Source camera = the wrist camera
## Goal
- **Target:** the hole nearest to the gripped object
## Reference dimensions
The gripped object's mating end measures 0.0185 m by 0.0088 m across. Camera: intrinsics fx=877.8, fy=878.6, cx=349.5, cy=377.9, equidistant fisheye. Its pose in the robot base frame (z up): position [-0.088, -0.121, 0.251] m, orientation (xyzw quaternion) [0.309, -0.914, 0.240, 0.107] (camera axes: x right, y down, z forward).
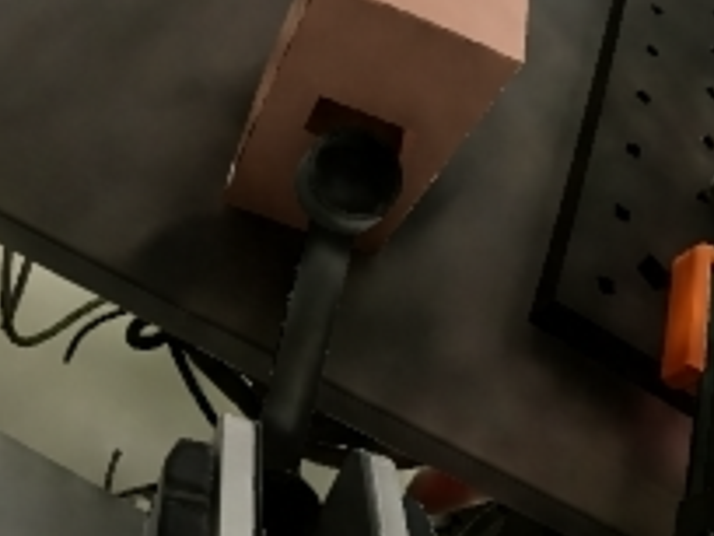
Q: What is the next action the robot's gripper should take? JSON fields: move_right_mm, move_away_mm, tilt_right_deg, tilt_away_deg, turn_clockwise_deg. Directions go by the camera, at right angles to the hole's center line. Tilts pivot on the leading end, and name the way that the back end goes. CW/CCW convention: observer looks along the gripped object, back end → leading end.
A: {"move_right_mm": 0.0, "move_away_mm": 0.1, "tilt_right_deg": 0, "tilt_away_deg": -15, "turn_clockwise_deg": -2}
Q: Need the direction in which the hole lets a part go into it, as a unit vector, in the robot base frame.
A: [0.38, -0.92, 0.00]
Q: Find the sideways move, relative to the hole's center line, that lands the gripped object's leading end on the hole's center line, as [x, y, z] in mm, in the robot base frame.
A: [0.0, 0.0, -0.1]
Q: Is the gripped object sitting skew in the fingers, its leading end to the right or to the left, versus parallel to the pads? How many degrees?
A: 1° left
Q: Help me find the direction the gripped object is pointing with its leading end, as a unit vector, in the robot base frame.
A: [0.42, -0.87, 0.25]
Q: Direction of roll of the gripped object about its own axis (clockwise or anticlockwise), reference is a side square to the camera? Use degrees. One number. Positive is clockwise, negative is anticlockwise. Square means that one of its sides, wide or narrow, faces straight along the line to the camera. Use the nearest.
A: 14
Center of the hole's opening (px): (360, 131)
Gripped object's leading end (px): (359, 136)
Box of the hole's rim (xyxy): [302, 95, 419, 165]
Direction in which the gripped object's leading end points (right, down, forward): [0.21, -0.96, 0.21]
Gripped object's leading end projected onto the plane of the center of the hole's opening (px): (360, 131)
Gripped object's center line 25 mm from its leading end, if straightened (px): (335, 240)
